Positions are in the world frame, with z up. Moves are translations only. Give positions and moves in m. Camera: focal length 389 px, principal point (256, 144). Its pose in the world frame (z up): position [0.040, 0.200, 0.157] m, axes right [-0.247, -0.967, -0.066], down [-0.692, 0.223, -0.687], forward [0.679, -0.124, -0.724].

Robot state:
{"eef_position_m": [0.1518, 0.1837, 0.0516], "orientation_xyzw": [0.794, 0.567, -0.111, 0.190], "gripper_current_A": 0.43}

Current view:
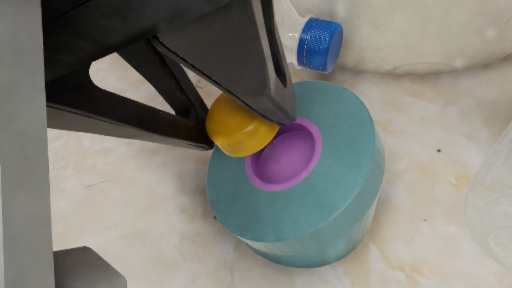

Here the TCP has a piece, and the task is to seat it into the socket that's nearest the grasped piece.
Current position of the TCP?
[0.1518, 0.1837, 0.0516]

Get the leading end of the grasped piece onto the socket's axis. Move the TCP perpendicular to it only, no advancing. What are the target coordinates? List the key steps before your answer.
Now at [0.1518, 0.1837, 0.0516]
Move by [-0.0032, -0.0031, 0.0015]
x: 0.1518 - 0.0032 = 0.1486
y: 0.1837 - 0.0031 = 0.1806
z: 0.0516 + 0.0015 = 0.0531
Answer: [0.1486, 0.1806, 0.0531]

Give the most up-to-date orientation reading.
[0.794, 0.567, -0.111, 0.190]

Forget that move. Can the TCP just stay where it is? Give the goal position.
[0.1518, 0.1837, 0.0516]
